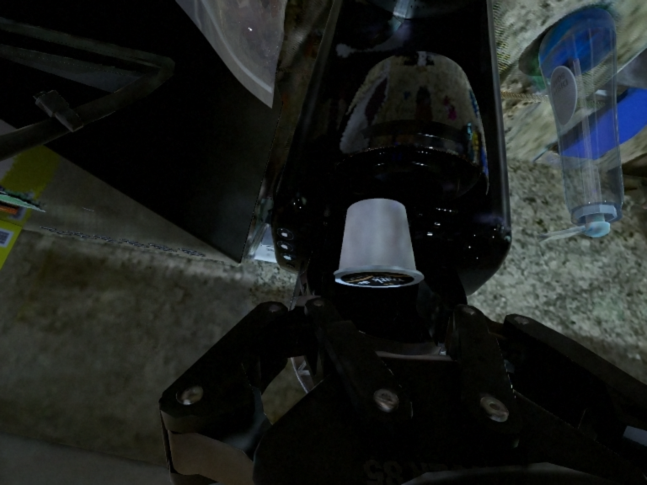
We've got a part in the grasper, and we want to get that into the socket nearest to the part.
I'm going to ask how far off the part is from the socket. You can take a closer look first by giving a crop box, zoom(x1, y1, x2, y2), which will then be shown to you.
zoom(310, 130, 490, 310)
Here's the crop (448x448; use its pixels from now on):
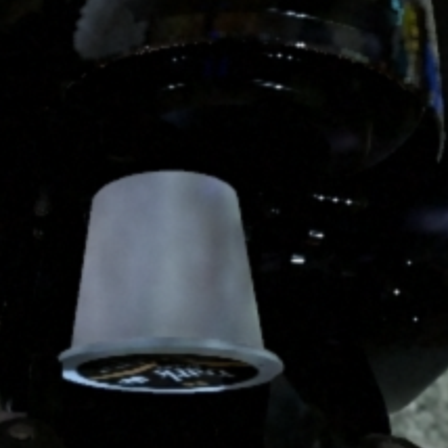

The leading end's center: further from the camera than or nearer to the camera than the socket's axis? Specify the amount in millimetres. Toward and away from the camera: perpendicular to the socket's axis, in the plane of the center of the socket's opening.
Further, 4 mm

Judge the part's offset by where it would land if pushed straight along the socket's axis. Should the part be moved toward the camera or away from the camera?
toward the camera

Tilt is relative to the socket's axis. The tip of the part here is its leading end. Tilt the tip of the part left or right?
Right

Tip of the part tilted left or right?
Left

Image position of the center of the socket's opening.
[227, 155]

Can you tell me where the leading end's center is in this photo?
[163, 204]

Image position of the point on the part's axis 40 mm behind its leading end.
[165, 360]

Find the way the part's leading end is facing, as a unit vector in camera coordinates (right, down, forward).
[0.05, -0.95, 0.32]

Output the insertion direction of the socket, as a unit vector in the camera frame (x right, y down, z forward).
[0.17, -0.95, 0.28]

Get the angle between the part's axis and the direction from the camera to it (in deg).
65.1°

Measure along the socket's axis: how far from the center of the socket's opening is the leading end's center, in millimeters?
13 mm

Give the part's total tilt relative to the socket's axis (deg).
7.3°
